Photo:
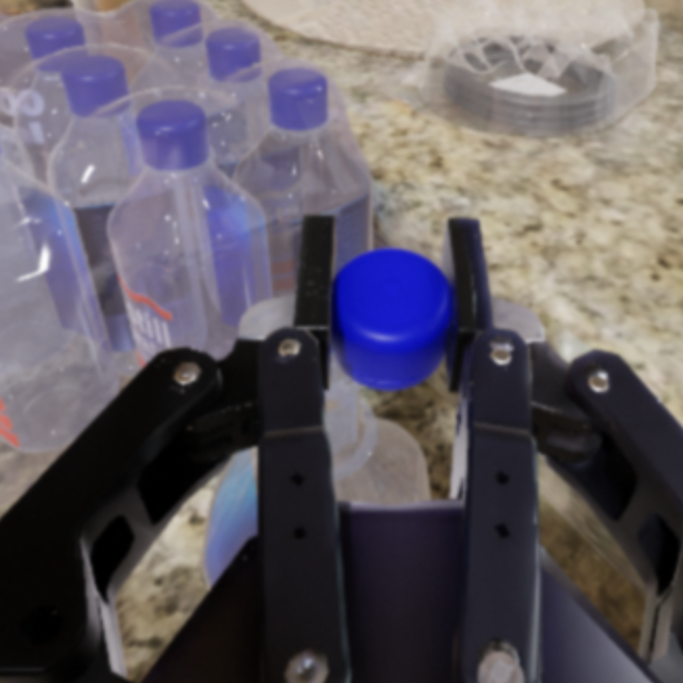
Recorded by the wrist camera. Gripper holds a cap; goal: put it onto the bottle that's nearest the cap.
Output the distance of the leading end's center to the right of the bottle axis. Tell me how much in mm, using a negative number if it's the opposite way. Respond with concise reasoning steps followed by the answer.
Leading end at (389, 338), bottle at (314, 382)
Gap along the axis ≈ 12.7 mm
Pushed straight on, it lands at (387, 373)
Its miss has a component of 73.5 px right
Scale that way ≈ 3.89 px/mm
Offset = 73.5 / 3.89 = 18.9 mm
So: 18.9
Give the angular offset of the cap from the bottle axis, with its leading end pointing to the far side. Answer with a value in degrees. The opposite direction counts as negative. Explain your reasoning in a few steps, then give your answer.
Leading end at (389, 338)
20 mm back along its center line: (391, 291)
If it were straight, that would be at (391, 276)
The difference has a component of 13.4 px to the near side
At about 2.78 px/mm, that's 13.4 / 2.78 = 4.8 mm
Its upper end leans asin(4.8 / 20) = 14° that way, so its leading end points to the far side
So: 14
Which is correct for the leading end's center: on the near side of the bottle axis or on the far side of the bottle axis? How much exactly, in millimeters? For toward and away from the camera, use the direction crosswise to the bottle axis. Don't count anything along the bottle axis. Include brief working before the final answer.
Leading end at (389, 338), bottle at (314, 382)
Gap along the axis ≈ 12.7 mm
Pushed straight on, it lands at (387, 373)
Its miss has a component of 6.5 px to the far side
Scale that way ≈ 2.91 px/mm
Offset = 6.5 / 2.91 = 2.2 mm
So: 2.2 mm to the far side
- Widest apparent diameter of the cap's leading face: 116 px
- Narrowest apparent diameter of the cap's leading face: 100 px
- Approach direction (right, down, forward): [-0.06, 0.82, 0.57]
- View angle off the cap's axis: 32°
